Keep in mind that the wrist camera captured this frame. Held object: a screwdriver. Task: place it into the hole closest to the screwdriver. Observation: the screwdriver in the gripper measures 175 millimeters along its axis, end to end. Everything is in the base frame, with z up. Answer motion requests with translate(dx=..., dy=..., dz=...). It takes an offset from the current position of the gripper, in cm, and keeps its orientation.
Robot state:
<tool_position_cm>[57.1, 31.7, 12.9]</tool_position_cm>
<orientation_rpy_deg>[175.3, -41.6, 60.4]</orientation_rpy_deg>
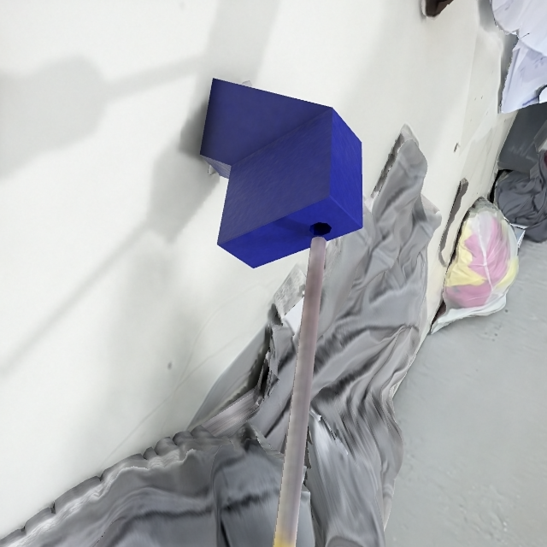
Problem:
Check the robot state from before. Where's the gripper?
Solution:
[57.1, 31.7, 12.9]
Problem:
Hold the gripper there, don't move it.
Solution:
translate(dx=0.0, dy=0.0, dz=0.0)
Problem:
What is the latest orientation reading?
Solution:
[175.3, -41.6, 60.4]
